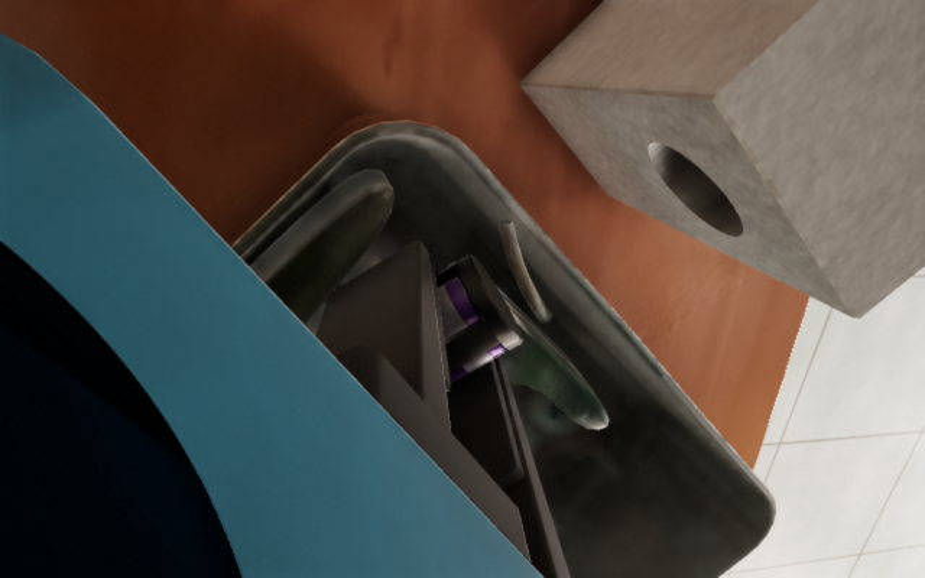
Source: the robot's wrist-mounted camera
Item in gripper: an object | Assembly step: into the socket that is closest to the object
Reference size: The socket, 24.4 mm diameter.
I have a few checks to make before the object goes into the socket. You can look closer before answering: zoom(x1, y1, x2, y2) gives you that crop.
zoom(390, 0, 840, 450)
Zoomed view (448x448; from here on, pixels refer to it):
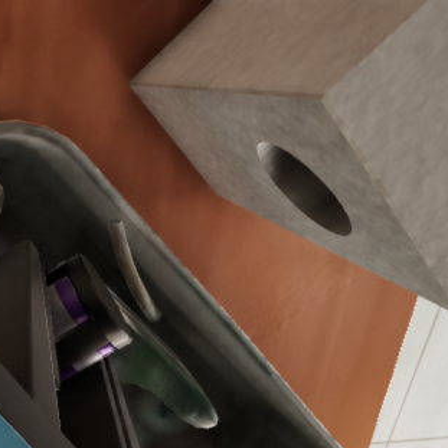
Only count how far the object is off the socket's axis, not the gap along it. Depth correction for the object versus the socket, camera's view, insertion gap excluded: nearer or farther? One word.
nearer
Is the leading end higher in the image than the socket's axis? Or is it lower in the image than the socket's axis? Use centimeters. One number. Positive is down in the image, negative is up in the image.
-1.03
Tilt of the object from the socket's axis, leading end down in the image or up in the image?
Down
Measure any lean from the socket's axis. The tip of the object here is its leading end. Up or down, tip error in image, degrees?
Down 11°
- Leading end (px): [107, 296]
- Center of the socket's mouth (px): [302, 189]
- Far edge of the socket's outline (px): [288, 198]
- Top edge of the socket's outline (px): [258, 144]
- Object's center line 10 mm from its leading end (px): [66, 320]
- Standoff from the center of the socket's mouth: 4.24 cm
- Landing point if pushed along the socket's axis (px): [262, 154]
